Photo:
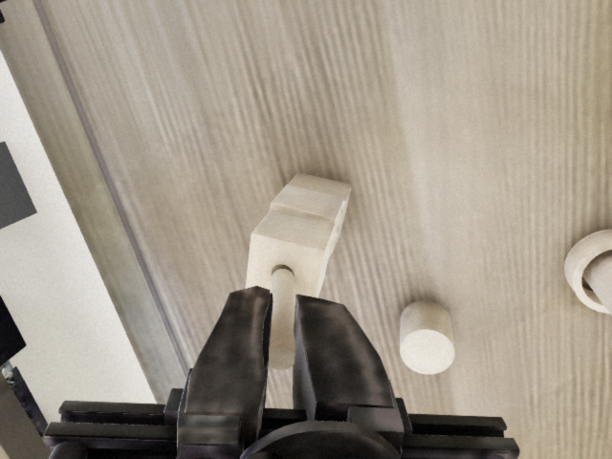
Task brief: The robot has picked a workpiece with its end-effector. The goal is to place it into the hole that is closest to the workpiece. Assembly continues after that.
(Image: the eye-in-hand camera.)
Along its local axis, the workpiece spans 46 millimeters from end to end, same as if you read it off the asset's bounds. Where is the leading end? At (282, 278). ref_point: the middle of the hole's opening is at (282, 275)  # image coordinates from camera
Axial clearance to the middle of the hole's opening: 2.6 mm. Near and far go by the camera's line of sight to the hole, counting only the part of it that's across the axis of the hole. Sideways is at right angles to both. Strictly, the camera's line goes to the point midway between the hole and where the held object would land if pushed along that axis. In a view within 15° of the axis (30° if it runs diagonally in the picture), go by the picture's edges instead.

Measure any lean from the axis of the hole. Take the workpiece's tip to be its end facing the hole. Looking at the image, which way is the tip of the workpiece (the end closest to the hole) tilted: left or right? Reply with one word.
left
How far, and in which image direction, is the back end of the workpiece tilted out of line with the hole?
13° to the right
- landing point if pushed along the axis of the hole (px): (284, 274)
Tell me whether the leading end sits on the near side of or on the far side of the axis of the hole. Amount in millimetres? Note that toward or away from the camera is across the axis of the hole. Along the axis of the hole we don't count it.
near side, 0.5 mm
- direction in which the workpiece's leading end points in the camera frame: [-0.04, -0.40, 0.92]
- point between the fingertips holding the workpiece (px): (282, 324)
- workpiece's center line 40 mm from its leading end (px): (281, 344)
